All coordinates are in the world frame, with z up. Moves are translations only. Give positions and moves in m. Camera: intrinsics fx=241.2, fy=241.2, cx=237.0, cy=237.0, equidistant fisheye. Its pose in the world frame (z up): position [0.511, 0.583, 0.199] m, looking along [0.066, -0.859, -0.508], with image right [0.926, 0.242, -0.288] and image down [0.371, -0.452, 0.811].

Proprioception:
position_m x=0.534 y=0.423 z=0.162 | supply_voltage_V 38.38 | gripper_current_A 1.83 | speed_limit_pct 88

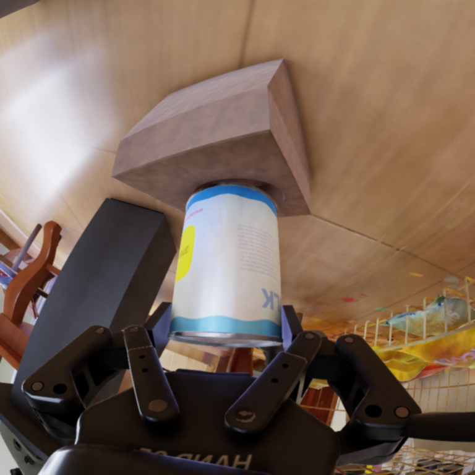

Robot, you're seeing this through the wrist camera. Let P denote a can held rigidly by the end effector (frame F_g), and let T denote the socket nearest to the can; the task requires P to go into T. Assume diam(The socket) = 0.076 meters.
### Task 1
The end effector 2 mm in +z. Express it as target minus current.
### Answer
x=0.000 y=0.000 z=0.002
